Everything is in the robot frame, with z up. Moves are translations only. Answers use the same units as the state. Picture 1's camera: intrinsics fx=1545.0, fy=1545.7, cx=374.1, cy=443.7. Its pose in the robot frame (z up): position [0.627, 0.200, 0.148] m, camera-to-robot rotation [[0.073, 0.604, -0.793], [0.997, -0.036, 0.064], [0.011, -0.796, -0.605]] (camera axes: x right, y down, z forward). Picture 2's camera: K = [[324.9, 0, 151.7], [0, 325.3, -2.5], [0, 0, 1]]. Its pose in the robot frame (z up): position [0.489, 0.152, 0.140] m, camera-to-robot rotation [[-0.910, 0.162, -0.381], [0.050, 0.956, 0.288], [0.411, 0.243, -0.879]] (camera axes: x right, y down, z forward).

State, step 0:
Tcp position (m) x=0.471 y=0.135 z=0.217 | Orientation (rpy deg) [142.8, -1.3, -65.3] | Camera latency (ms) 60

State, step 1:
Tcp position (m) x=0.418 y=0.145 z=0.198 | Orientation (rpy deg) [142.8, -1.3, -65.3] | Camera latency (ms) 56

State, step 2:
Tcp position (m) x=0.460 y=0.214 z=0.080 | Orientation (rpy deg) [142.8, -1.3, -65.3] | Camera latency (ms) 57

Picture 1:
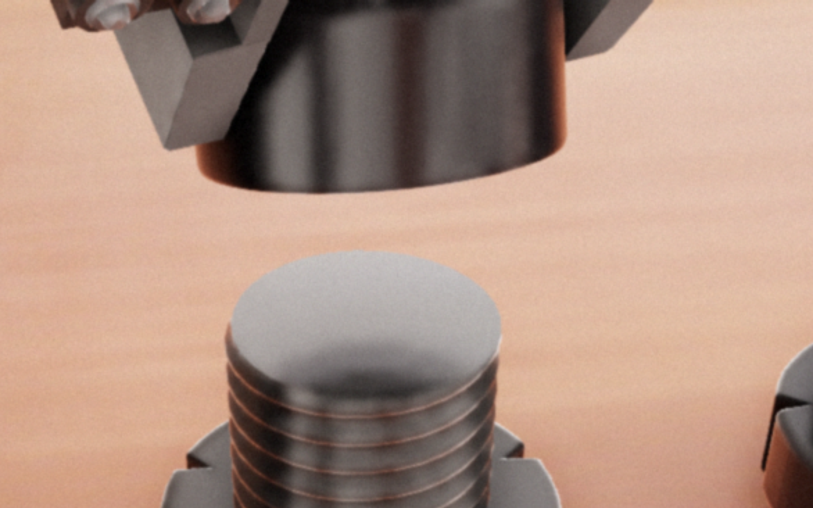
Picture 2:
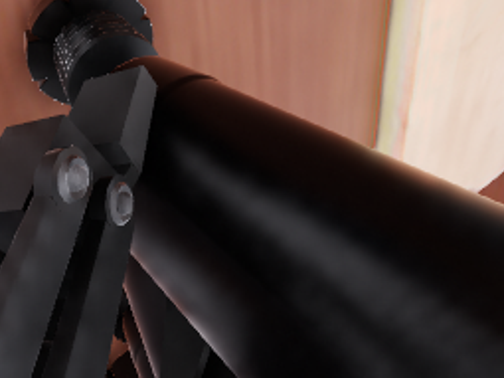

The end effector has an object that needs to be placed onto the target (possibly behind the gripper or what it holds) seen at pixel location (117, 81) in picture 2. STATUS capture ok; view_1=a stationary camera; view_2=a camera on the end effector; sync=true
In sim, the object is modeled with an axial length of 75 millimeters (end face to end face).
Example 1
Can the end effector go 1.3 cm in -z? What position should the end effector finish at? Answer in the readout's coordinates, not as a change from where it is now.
x=0.460 y=0.214 z=0.067
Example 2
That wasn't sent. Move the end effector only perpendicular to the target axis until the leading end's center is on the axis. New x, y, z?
x=0.458 y=0.212 z=0.080
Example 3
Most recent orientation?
[142.8, -1.3, -65.3]
